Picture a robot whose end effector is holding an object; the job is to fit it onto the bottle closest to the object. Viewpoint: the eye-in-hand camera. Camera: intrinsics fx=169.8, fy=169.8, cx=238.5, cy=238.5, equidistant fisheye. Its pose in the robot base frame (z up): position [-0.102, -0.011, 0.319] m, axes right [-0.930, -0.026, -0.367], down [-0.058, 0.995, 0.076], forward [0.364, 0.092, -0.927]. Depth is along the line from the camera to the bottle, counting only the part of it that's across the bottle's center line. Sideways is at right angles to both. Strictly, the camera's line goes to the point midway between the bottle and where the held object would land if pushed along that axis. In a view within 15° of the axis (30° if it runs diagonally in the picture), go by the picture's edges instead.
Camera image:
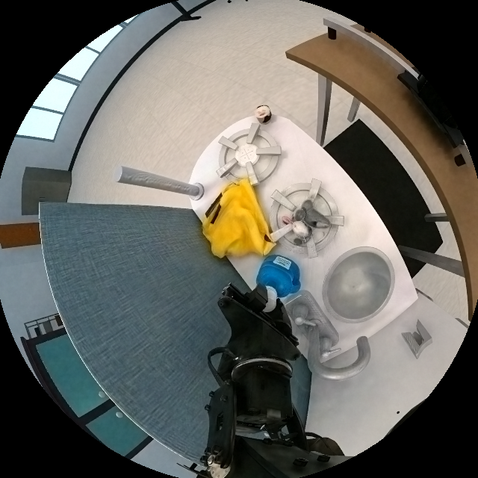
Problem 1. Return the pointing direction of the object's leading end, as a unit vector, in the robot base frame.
[0.26, -0.09, -0.96]
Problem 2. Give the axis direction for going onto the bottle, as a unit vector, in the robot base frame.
[0.00, 0.00, -1.00]
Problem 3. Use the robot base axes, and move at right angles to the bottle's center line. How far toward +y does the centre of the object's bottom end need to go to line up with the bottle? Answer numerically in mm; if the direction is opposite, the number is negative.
-0.9
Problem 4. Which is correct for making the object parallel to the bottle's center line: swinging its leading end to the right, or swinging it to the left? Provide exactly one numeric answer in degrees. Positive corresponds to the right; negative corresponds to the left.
16.2
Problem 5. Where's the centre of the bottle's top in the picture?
[269, 288]
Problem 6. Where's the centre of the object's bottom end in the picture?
[266, 294]
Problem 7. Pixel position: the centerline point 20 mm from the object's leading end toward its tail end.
[267, 303]
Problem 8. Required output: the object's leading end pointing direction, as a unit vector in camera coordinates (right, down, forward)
[0.11, -0.18, 0.98]
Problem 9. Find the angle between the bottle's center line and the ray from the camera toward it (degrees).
23.7°
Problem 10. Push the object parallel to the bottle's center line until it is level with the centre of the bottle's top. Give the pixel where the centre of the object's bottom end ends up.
[269, 289]
